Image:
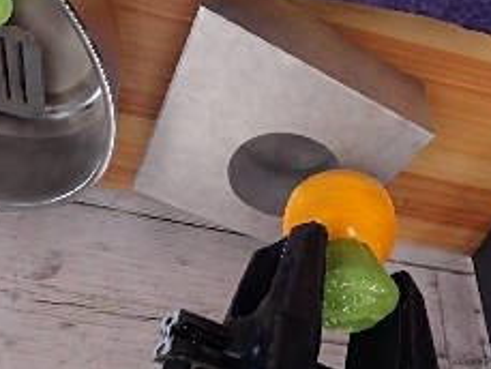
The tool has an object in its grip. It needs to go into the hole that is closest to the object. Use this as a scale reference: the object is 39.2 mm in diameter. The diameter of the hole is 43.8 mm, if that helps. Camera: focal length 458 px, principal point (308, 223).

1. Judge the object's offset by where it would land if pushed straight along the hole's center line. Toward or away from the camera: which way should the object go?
Toward the camera
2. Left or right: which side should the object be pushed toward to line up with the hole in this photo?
left
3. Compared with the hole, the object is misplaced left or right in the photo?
Right
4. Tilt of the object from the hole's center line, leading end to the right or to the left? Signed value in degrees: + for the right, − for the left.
-4.5
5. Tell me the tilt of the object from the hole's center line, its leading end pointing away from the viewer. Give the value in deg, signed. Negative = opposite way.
+5.5
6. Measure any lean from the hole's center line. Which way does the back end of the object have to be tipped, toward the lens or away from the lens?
Away from the lens
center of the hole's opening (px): (284, 178)
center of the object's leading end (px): (337, 206)
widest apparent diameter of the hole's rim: 116 px
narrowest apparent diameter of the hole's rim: 84 px
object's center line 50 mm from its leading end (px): (349, 318)
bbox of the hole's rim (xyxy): [227, 132, 343, 217]
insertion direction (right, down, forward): [0.06, -0.74, 0.67]
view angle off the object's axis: 41.0 degrees
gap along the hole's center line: 9.5 mm
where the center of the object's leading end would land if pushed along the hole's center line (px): (337, 188)
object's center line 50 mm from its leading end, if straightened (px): (334, 326)
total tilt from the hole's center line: 7.0 degrees
